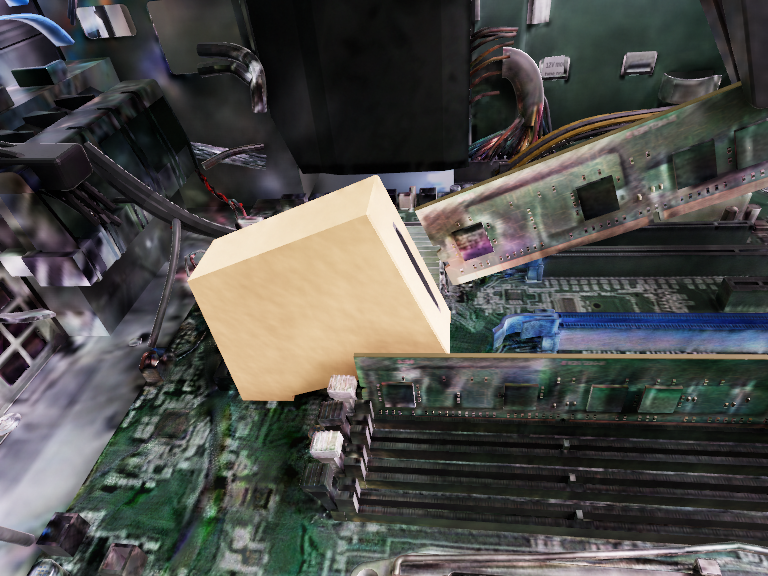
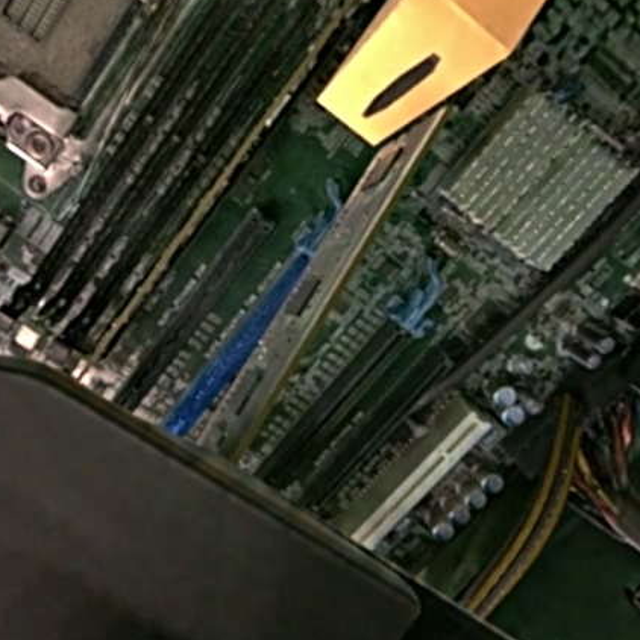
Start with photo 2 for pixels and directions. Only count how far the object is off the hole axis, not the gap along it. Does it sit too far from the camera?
Yes.

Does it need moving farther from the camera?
No.

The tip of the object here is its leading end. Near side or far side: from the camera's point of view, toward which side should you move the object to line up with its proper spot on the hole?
Near side

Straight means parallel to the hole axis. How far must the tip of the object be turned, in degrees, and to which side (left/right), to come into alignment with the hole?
2 degrees, right

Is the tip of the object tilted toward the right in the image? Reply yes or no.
no

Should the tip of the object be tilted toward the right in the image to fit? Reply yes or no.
yes

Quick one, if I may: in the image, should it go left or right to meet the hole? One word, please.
left

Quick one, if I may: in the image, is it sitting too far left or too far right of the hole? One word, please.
right
